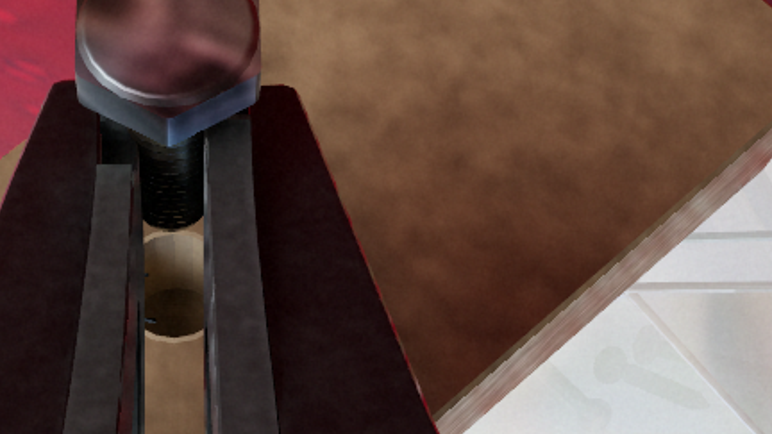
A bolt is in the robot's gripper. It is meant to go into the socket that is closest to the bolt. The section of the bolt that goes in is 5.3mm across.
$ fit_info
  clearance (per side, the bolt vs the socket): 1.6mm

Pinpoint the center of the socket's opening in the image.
(174, 285)
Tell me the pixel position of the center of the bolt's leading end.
(171, 202)
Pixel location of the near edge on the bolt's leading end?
(173, 239)
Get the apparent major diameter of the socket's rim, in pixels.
111
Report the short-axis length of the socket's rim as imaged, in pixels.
102
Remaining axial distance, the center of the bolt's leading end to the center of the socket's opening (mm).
22.1 mm
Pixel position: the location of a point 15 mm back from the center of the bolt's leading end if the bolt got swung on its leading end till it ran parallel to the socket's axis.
(165, 95)
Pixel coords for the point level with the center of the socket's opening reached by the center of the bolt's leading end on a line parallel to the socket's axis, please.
(176, 316)
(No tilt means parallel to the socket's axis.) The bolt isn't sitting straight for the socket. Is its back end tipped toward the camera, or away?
Away
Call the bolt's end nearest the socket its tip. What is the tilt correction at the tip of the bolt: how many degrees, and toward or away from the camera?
4° away from the camera
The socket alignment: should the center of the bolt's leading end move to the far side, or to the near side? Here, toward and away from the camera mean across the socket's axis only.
far side
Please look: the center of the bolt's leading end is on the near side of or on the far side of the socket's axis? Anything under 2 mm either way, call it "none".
near side
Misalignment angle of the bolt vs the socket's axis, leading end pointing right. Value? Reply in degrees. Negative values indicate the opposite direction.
-1
